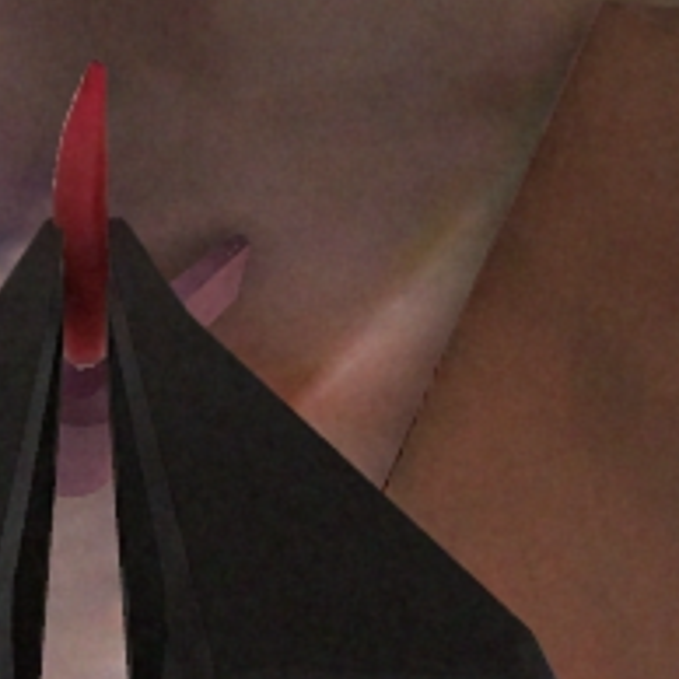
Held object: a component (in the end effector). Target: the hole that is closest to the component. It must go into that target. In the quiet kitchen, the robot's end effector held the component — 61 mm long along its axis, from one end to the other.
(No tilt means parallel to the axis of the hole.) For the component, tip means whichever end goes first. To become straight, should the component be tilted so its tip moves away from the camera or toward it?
It should be tilted so its tip moves toward the camera.

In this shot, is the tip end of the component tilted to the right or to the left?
It's tilted to the right.

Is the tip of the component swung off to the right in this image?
Yes.

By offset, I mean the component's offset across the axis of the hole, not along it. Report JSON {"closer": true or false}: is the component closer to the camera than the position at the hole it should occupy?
{"closer": true}

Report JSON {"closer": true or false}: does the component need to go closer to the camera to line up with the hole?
{"closer": false}
